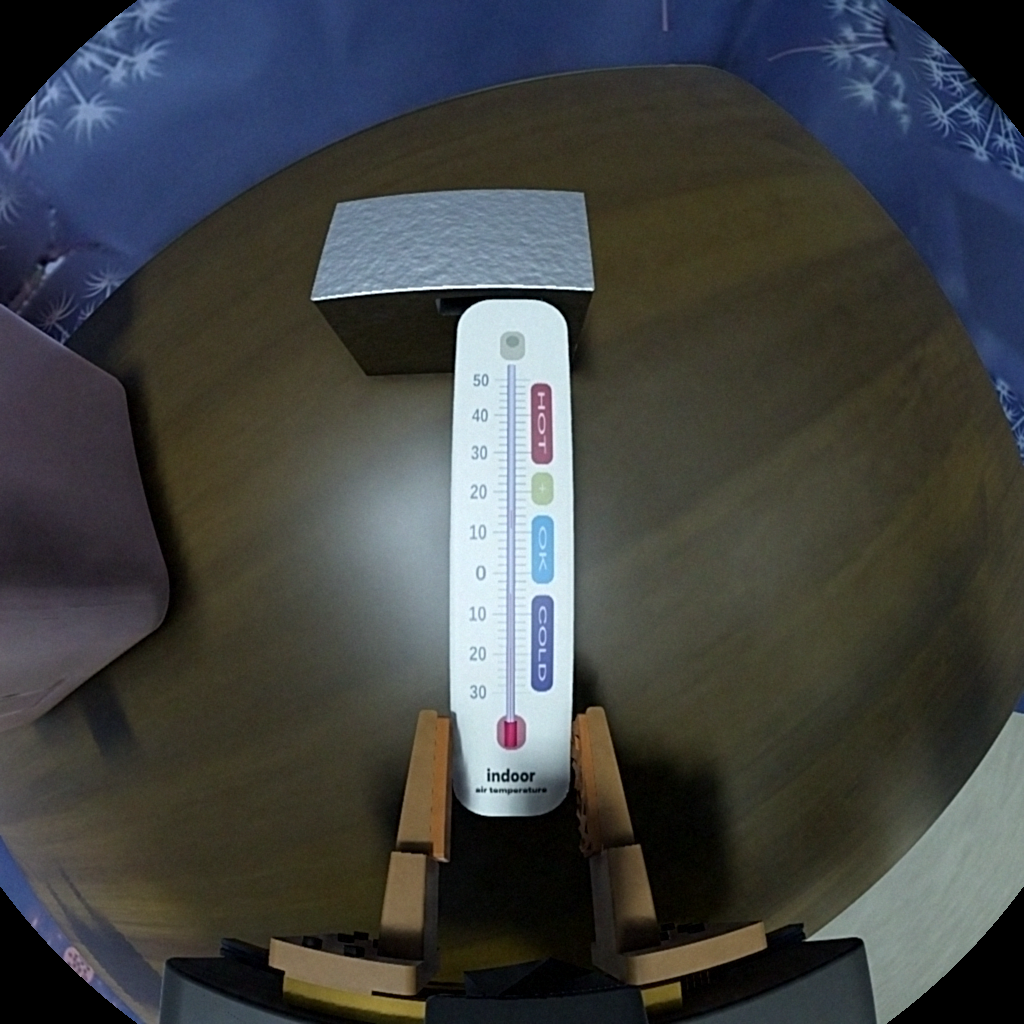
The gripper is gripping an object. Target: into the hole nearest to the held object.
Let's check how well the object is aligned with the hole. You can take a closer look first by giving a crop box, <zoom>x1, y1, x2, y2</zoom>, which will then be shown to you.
<zoom>280, 160, 870, 750</zoom>
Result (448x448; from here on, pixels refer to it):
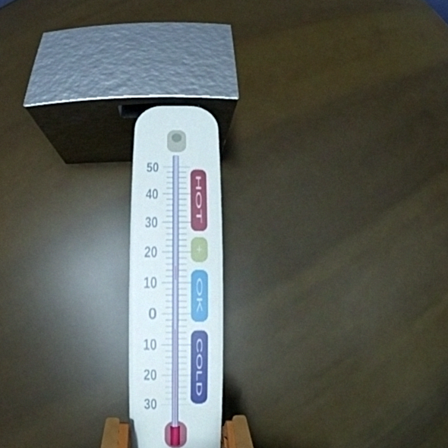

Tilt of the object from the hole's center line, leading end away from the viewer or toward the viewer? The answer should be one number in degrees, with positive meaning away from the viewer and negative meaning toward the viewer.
0

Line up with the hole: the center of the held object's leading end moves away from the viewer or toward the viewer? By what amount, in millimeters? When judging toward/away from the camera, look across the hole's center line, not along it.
Away, 4 mm

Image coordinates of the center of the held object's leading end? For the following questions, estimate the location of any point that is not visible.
(176, 111)

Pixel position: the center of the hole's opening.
(158, 110)

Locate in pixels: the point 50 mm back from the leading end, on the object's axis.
(176, 235)

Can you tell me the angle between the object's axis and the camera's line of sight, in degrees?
56°

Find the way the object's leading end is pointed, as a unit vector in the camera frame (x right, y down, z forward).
[0.00, -0.99, 0.12]

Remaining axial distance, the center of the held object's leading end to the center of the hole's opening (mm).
3 mm

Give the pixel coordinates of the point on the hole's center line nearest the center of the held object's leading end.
(158, 116)

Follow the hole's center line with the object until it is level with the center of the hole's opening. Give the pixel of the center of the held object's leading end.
(176, 105)

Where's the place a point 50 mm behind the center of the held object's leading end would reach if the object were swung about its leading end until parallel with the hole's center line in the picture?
(175, 235)
